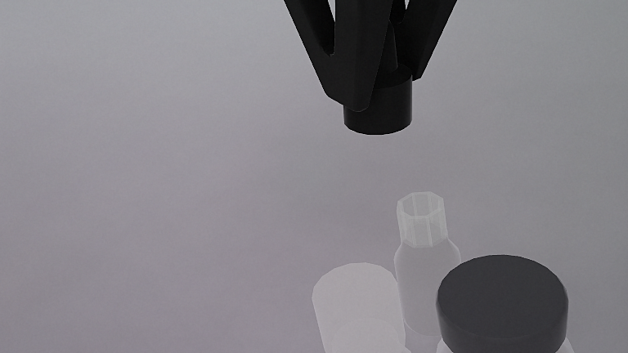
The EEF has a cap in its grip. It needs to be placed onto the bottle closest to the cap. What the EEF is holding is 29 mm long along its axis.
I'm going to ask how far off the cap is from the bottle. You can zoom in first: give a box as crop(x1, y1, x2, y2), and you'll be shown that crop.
crop(310, 80, 520, 290)
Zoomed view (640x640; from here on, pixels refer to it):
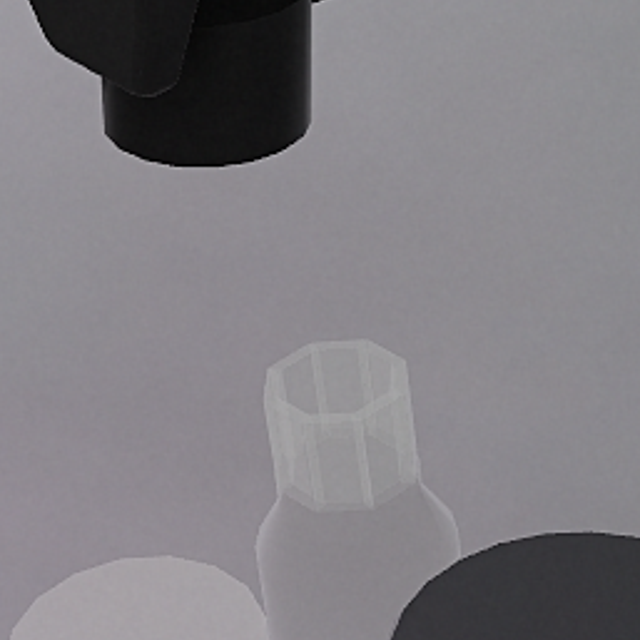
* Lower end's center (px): (206, 119)
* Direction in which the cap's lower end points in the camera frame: [0.08, 0.85, 0.52]
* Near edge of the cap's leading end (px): (211, 169)
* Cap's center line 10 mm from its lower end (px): (202, 15)
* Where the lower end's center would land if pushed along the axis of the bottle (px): (248, 388)
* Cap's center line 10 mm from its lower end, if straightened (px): (191, 17)
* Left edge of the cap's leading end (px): (102, 126)
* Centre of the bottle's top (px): (334, 380)
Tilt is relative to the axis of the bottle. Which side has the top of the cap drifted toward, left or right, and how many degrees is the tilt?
Right, 6°
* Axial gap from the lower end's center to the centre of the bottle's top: 29.0 mm
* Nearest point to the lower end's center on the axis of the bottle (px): (299, 109)
